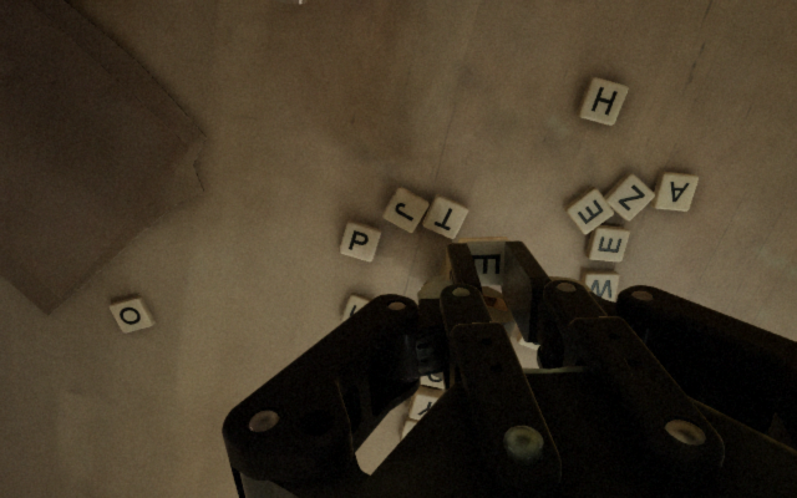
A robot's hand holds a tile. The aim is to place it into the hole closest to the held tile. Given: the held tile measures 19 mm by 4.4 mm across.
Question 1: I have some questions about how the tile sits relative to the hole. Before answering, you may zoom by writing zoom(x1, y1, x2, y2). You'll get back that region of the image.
zoom(410, 210, 550, 350)
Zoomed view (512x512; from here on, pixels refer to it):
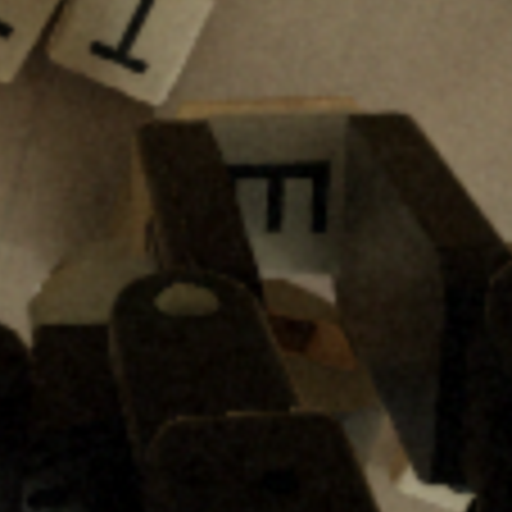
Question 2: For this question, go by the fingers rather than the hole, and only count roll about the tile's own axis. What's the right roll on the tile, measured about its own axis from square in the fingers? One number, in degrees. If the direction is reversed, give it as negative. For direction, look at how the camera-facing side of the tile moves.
-2
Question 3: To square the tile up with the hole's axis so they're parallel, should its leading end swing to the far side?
No
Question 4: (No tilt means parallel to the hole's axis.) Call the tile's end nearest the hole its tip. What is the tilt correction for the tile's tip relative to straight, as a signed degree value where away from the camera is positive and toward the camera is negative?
-7°
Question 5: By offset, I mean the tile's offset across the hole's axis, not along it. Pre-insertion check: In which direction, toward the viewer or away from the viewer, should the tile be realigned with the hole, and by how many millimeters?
Away from the viewer, 10.2 mm
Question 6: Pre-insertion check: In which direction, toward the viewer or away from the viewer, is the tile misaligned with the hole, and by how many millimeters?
Toward the viewer, 10.2 mm
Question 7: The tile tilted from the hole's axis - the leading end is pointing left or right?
Right
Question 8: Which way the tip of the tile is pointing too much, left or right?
It points too much to the right.
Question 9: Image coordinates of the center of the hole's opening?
[224, 318]
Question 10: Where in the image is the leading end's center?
[264, 272]
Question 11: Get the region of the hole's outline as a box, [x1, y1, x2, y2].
[117, 276, 334, 362]
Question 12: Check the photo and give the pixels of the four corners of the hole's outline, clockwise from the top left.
[117, 276], [316, 323], [334, 362], [125, 312]
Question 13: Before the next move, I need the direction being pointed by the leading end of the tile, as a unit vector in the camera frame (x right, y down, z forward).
[0.04, 0.93, 0.36]
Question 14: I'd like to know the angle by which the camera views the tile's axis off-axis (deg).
64
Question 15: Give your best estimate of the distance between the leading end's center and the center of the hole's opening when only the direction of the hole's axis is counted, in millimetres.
10.6
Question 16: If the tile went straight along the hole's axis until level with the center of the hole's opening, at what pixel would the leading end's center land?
[235, 359]
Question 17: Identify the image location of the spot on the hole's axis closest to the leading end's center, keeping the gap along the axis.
[251, 235]
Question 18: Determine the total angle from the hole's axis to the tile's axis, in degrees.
16
